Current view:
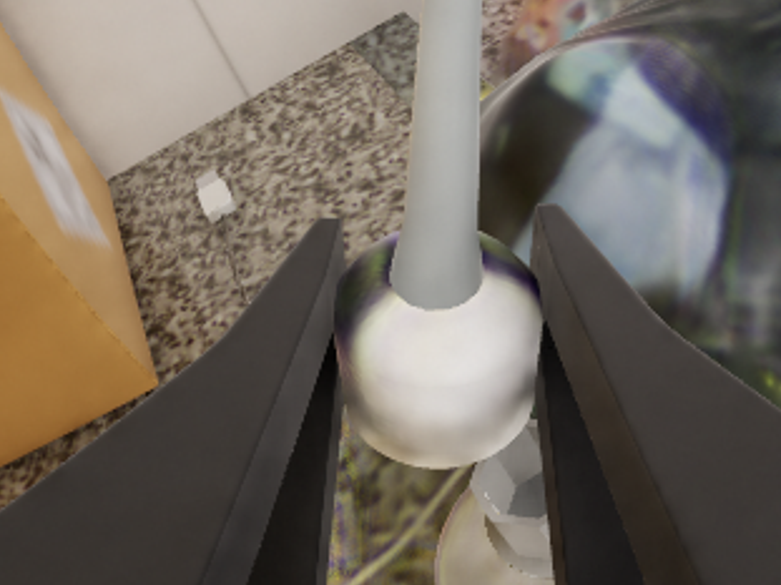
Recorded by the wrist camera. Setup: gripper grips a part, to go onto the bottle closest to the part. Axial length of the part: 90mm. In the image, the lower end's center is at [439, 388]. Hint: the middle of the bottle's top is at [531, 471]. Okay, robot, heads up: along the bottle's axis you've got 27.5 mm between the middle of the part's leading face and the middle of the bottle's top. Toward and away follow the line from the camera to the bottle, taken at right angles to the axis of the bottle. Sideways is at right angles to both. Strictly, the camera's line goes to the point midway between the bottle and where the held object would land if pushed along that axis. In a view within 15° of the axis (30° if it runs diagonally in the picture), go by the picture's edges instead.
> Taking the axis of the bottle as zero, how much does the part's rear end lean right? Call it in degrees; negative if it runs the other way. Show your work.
Lower end at [439, 388]
50 mm back along its center line: [433, 86]
If it were straight, that would be at [269, 109]
The difference has a component of 152.1 px right
At about 10.31 px/mm, that's 152.1 / 10.31 = 14.8 mm
Its rear end leans asin(14.8 / 50) = 17° that way, so its lower end points left
So: 17

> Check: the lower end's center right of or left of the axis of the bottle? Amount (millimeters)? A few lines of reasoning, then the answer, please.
Lower end at [439, 388], bottle at [531, 471]
Gap along the axis ≈ 27.5 mm
Pushed straight on, it lands at [499, 479]
Its miss has a component of 31.9 px left
Scale that way ≈ 6.55 px/mm
Offset = 31.9 / 6.55 = 4.9 mm
So: left, 4.9 mm

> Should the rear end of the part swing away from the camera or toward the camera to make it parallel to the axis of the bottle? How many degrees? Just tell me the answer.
away, 8°
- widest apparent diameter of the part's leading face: 191 px
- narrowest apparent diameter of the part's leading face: 151 px
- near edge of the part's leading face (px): [478, 461]
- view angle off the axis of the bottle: 32°
